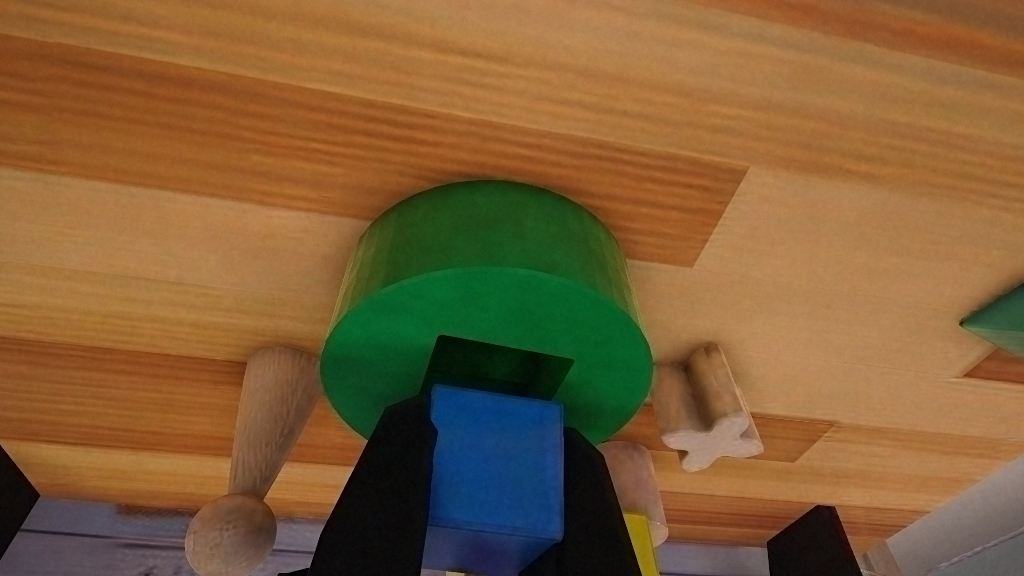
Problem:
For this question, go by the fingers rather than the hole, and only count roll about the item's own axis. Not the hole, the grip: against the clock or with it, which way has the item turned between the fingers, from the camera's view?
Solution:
against

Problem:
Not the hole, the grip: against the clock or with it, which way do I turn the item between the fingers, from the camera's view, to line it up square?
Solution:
with

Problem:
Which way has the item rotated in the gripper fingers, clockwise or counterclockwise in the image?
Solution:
Counterclockwise

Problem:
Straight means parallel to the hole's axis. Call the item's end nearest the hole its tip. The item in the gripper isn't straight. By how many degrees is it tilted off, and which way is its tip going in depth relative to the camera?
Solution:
4°, tip toward the camera

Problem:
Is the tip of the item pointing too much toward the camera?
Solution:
Yes

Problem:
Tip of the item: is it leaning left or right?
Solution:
Right.

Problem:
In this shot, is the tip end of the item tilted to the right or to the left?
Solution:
It's tilted to the right.

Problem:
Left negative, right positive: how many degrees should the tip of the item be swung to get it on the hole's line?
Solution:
-5°

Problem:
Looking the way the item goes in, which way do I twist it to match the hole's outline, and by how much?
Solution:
Clockwise, 7°

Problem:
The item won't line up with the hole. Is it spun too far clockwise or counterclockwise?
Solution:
It's spun 7° too far counterclockwise.

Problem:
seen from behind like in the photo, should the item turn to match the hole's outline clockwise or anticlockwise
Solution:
clockwise

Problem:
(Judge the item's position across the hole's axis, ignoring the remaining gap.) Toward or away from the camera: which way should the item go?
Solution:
Toward the camera
